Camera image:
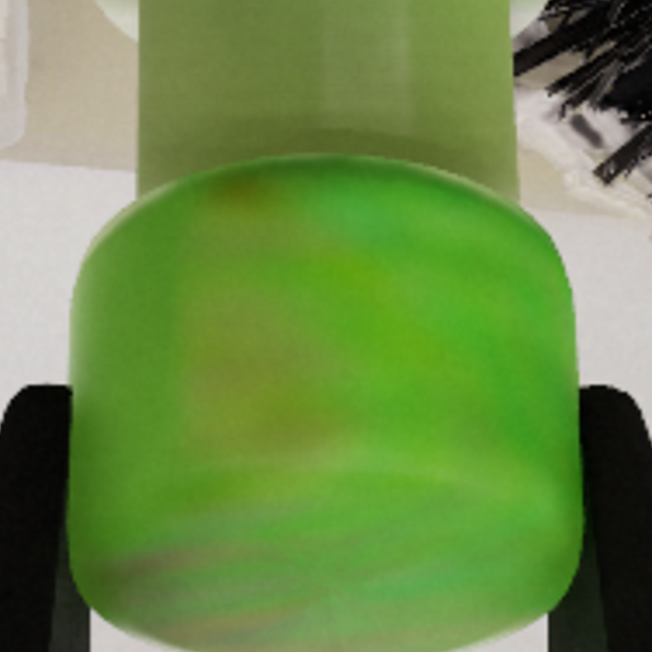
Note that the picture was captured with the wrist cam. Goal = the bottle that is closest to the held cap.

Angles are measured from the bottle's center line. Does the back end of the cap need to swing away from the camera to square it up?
Yes
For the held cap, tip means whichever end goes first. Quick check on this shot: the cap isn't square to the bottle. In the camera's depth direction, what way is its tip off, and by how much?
Away from the camera, 10°
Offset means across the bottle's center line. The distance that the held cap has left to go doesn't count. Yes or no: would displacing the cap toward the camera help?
No
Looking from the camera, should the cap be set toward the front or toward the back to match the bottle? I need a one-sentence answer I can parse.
It should be set toward the back.
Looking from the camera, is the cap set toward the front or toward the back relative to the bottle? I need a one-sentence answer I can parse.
It is set toward the front.
